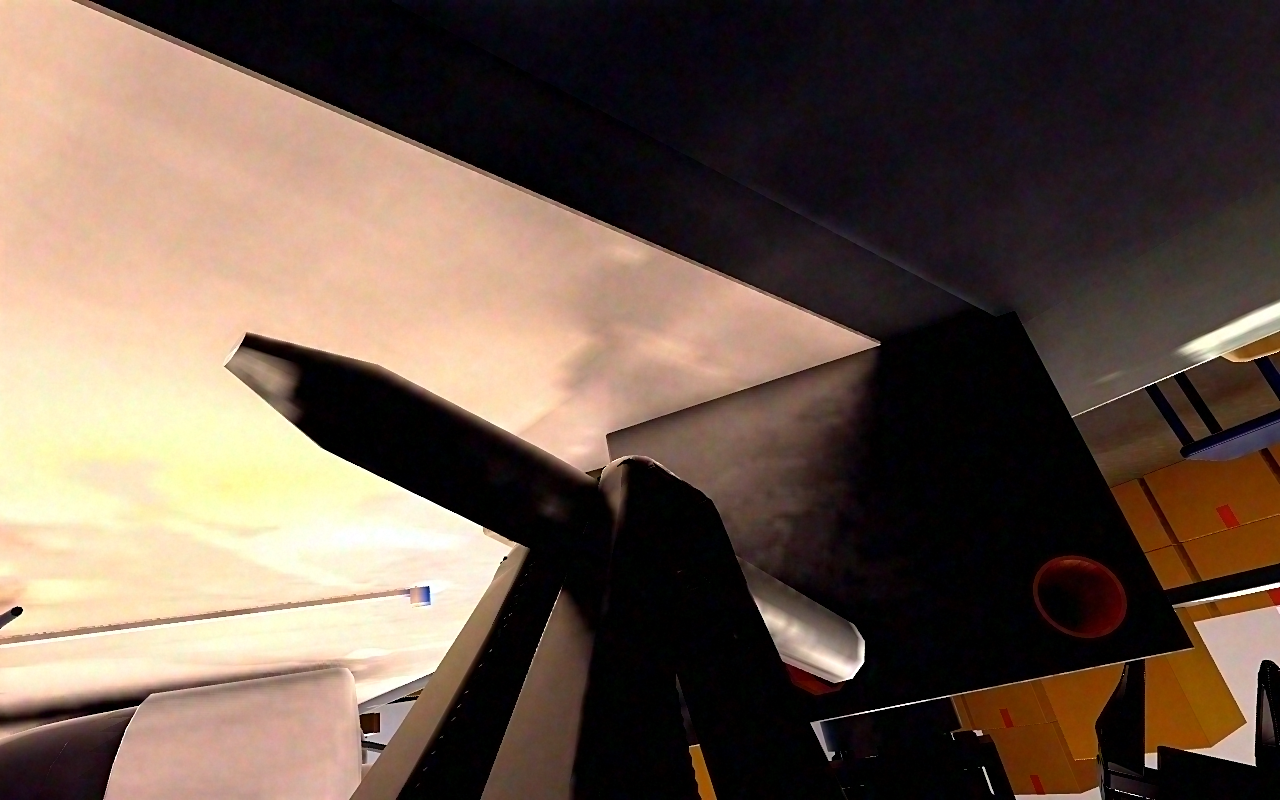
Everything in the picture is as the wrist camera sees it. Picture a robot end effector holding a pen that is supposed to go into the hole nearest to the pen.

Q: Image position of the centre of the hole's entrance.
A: [816, 653]
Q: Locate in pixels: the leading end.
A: [836, 649]
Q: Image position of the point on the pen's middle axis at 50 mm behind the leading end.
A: [614, 538]
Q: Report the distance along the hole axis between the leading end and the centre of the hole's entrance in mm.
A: Unclear when looking along the axis: probably 0 to 13 mm. A look from the side would help.
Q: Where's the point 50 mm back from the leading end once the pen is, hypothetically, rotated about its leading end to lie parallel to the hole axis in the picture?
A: [782, 628]
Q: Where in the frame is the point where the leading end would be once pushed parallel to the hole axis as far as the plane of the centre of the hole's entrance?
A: [838, 650]
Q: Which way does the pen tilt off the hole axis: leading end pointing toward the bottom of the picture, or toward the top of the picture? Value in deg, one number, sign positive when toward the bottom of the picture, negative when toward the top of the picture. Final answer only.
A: 11
